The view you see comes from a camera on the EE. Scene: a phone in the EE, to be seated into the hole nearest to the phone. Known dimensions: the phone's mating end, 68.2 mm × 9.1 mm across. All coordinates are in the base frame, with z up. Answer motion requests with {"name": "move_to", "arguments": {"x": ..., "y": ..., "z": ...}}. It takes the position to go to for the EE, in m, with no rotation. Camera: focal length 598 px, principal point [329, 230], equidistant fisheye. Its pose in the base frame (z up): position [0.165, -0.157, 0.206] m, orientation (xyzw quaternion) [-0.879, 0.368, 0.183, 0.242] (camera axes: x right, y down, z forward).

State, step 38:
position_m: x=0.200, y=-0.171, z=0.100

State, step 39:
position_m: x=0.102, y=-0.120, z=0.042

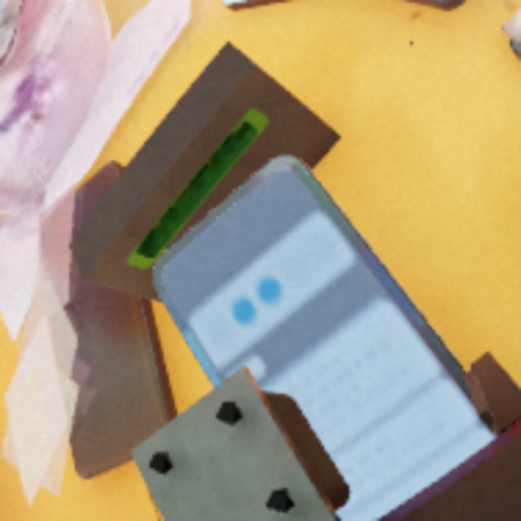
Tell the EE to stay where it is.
{"name": "move_to", "arguments": {"x": 0.102, "y": -0.120, "z": 0.042}}
